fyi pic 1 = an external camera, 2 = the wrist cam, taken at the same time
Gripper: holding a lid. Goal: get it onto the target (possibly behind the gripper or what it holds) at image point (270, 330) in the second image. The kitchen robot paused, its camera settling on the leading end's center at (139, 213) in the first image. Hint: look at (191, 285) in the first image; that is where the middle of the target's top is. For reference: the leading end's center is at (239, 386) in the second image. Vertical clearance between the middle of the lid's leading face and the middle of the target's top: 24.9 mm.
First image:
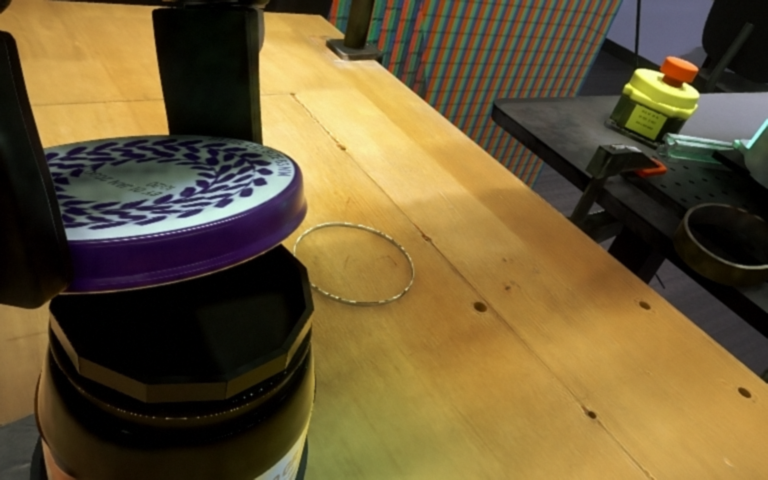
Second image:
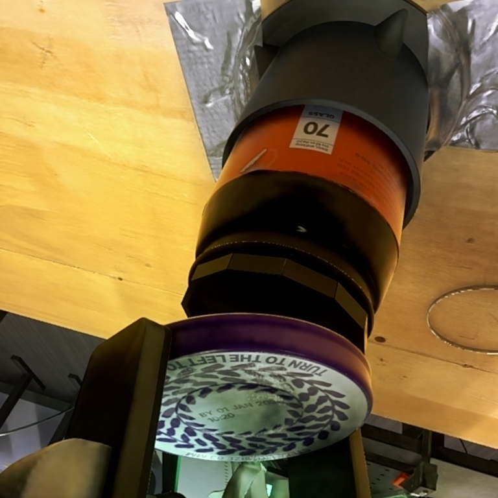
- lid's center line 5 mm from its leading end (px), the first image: (136, 190)
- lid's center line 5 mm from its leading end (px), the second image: (239, 405)
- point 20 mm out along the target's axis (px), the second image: (252, 389)
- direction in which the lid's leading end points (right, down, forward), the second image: [-0.01, -0.73, 0.68]
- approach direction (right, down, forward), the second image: [0.28, -0.74, 0.61]
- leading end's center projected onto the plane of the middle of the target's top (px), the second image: (264, 308)
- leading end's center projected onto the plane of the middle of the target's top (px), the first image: (141, 302)

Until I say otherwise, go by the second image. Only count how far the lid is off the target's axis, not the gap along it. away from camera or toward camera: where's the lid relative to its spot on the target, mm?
toward camera, 11.6 mm

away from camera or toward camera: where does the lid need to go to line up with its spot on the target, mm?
away from camera, 11.6 mm

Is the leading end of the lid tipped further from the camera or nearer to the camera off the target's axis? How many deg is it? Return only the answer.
further, 5°

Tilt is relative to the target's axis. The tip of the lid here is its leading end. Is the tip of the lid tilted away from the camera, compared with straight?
Yes

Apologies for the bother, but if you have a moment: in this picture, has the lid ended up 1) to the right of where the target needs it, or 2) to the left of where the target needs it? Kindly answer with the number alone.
2

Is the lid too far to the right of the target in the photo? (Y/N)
N

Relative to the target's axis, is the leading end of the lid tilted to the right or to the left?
left

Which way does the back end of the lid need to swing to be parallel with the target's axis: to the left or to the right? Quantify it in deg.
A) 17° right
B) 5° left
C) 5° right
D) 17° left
D

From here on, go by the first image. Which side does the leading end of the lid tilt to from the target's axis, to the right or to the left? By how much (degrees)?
right, 8°

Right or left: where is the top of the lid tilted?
left
